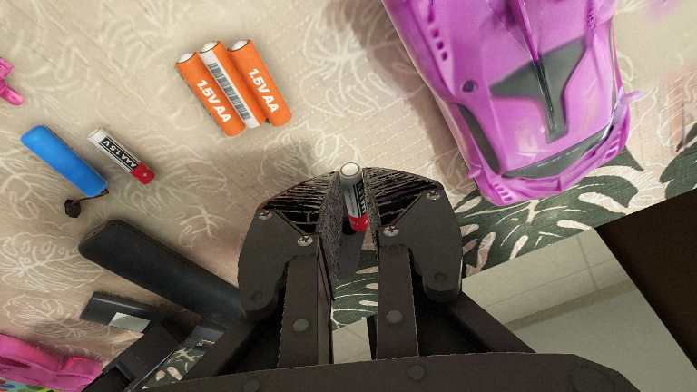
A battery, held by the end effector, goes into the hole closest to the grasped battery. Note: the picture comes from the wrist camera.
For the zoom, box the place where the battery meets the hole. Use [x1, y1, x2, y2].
[330, 170, 430, 270]
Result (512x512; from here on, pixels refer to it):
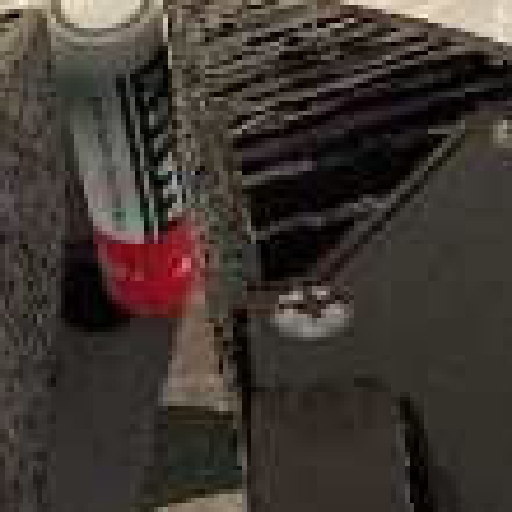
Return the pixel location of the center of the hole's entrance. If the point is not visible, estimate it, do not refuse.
[95, 284]
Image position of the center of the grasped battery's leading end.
[155, 281]
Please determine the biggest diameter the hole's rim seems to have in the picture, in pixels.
99
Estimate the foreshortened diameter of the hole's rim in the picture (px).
97
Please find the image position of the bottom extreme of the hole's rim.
[95, 333]
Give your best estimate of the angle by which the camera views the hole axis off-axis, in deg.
7
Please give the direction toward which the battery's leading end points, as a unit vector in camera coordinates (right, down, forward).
[0.13, 0.63, 0.76]
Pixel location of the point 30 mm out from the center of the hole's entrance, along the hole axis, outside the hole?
[107, 250]
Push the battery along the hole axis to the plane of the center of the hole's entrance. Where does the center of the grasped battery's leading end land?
[139, 306]
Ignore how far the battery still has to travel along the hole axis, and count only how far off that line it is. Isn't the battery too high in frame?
No
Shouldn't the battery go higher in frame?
Yes
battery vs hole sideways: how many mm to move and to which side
5 mm, left
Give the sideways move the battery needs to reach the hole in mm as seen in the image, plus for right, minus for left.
-5 mm
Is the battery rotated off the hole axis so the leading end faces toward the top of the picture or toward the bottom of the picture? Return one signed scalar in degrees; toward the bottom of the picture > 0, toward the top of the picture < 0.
28
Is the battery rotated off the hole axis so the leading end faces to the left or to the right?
right
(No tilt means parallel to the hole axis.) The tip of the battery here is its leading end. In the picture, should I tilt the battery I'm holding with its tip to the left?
Yes
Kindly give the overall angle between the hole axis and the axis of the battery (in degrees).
30
